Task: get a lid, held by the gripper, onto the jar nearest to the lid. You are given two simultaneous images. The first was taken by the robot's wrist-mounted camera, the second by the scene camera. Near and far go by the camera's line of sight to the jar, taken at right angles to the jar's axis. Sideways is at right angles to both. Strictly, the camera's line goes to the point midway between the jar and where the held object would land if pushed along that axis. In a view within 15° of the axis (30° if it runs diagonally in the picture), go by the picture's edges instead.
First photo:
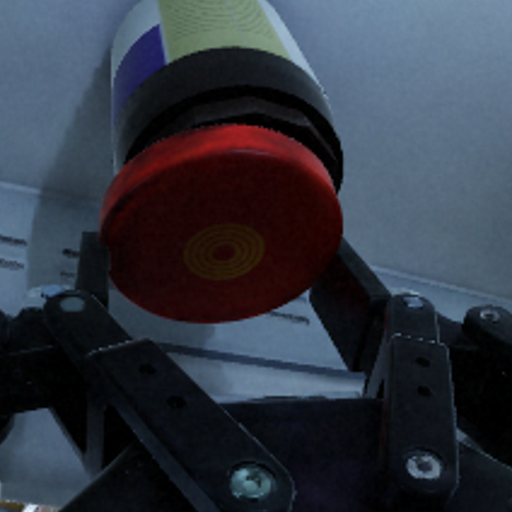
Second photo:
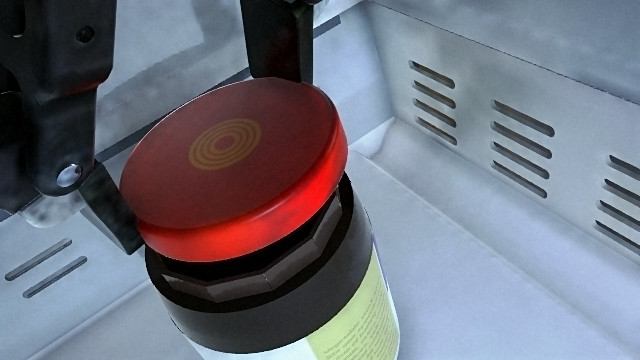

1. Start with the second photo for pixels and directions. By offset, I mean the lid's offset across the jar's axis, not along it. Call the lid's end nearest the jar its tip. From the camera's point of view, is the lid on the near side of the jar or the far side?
The far side.
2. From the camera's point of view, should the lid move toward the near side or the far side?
Toward the near side.
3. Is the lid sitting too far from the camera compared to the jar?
Yes
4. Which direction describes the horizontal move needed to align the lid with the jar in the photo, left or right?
Left
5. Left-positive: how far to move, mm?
4 mm
